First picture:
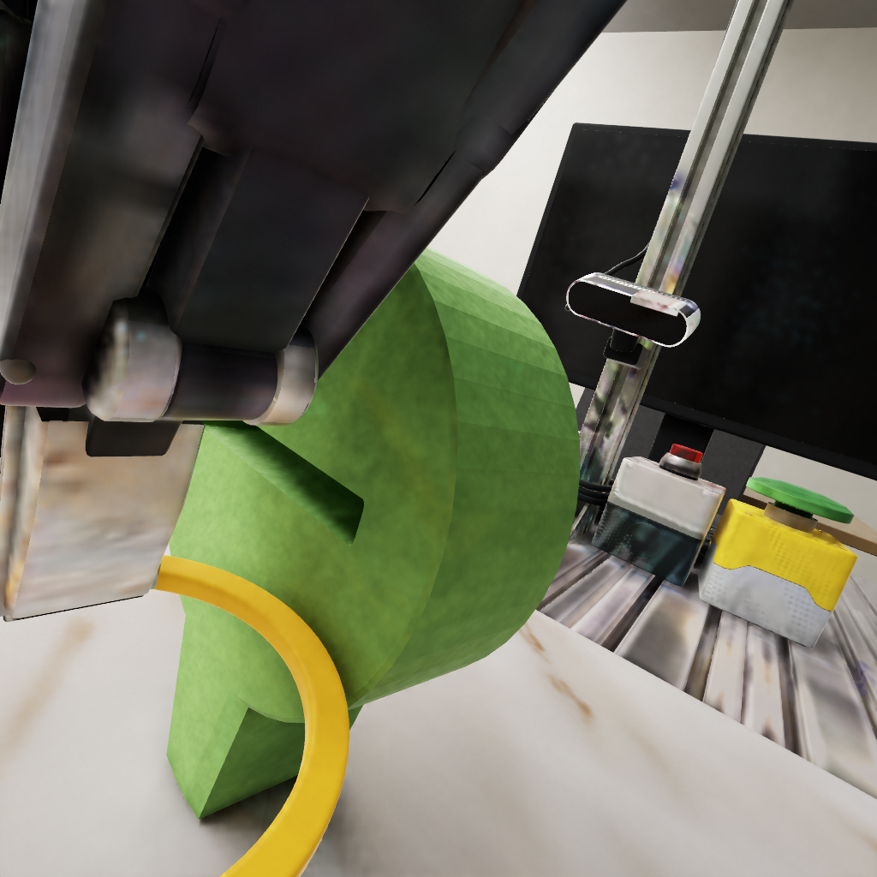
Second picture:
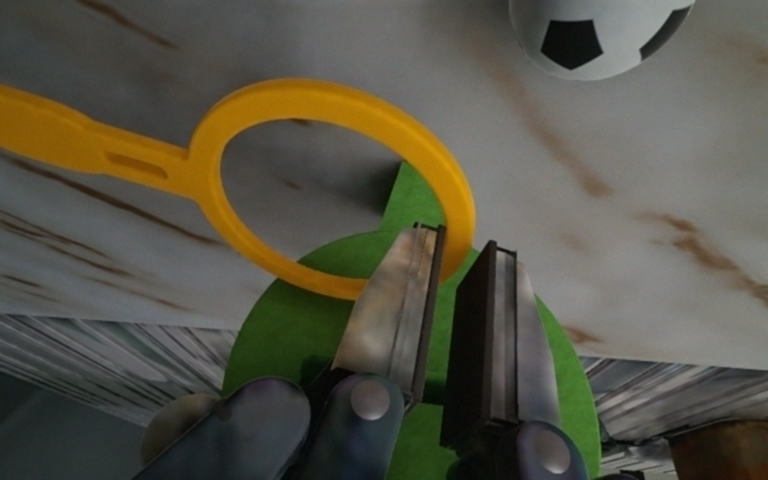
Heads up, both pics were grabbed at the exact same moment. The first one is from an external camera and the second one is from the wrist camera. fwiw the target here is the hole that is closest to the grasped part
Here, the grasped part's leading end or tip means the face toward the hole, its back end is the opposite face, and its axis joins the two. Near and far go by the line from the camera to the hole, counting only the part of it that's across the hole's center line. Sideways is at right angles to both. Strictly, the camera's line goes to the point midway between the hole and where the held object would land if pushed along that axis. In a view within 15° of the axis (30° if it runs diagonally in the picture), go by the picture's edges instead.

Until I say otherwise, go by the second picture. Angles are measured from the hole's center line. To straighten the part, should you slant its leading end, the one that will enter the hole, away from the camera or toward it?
away

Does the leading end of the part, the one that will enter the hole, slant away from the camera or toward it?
toward

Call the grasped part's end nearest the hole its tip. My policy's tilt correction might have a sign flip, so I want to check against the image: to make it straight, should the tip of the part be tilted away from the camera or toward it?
The tip should be tilted away from the camera.

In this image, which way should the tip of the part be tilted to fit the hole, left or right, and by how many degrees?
Left, 2 degrees

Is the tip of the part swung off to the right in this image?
Yes.

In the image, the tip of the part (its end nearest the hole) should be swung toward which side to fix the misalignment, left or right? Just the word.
left

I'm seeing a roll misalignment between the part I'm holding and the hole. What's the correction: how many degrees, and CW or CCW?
8° CCW

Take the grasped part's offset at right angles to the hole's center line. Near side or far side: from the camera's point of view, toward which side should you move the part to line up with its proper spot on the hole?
Near side

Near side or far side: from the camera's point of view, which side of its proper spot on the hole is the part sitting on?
Far side

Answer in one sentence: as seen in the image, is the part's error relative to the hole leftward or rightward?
Its error is leftward.

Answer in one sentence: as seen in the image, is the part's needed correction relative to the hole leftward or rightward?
Its needed correction is rightward.

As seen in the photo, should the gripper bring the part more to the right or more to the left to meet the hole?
It should bring it more to the right.
